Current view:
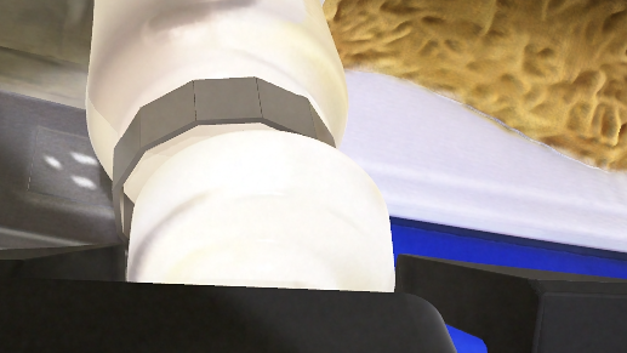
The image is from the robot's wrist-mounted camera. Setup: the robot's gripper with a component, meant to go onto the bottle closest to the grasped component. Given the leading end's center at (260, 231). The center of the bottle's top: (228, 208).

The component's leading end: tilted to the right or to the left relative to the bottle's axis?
right
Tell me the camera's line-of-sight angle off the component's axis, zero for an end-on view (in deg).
46
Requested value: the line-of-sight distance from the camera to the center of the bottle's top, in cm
19.2 cm
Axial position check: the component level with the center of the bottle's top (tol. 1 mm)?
no
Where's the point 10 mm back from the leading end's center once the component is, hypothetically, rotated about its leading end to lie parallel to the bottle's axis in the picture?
(265, 267)
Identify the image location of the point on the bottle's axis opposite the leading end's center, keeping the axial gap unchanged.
(231, 233)
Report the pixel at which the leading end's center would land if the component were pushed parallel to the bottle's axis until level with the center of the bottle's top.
(257, 206)
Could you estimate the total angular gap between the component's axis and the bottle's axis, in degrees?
6
